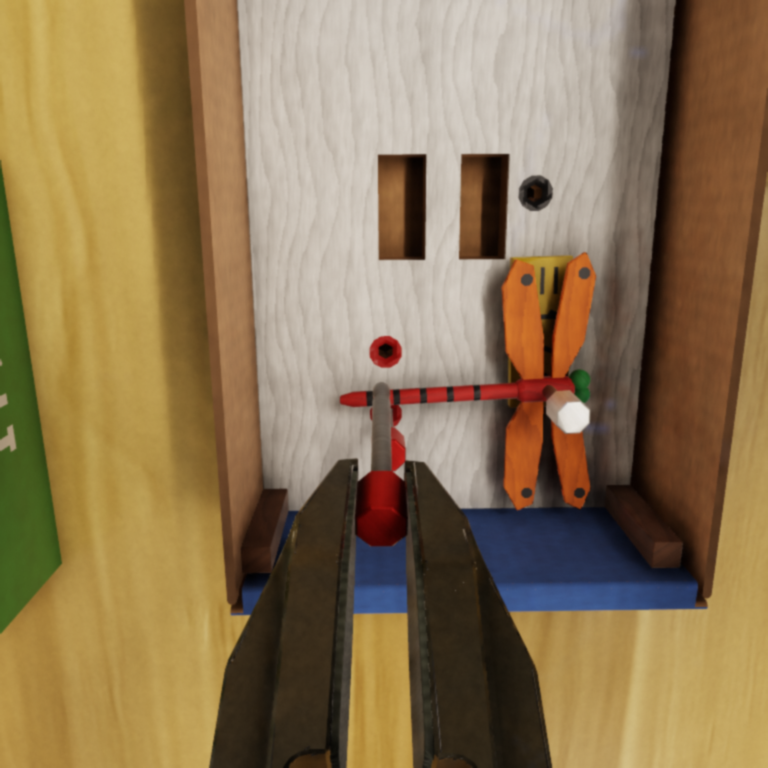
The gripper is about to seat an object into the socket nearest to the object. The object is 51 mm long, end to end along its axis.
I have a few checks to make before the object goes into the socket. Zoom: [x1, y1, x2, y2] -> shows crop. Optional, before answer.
[320, 310, 500, 490]
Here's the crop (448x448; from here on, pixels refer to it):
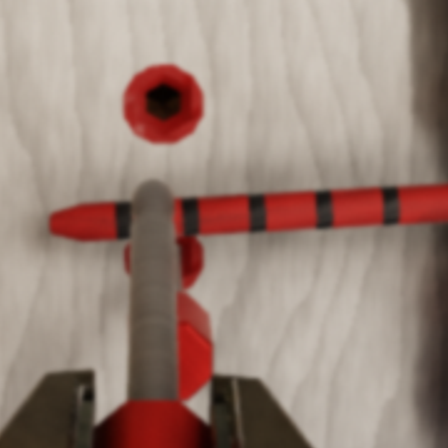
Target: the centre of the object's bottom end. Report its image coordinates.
(153, 185)
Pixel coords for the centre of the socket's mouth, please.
(163, 104)
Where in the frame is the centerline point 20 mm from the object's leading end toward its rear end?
(152, 299)
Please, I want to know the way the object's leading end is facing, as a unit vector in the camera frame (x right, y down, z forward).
[0.00, -0.48, 0.88]
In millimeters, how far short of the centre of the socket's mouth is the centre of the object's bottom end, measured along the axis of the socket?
Can't tell exactly when looking along the axis: roughly 35 to 57 mm. A look from the side would help.
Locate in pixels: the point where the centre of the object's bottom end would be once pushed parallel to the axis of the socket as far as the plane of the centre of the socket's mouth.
(147, 81)
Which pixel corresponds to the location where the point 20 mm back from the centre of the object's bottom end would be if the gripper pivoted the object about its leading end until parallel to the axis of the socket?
(156, 246)
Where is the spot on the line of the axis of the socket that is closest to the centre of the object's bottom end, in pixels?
(173, 215)
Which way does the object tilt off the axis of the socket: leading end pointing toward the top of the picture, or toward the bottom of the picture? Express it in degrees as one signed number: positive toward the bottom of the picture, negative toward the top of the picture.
-14
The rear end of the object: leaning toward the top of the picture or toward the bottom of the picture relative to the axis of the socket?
Down
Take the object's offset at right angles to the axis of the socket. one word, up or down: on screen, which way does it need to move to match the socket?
down
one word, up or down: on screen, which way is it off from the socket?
up
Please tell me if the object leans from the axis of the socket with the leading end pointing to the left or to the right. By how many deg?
Right, 1°
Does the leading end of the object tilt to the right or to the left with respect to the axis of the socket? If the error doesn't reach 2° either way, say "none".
none
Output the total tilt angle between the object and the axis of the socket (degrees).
14°
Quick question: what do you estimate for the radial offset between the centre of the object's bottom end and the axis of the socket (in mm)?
4 mm
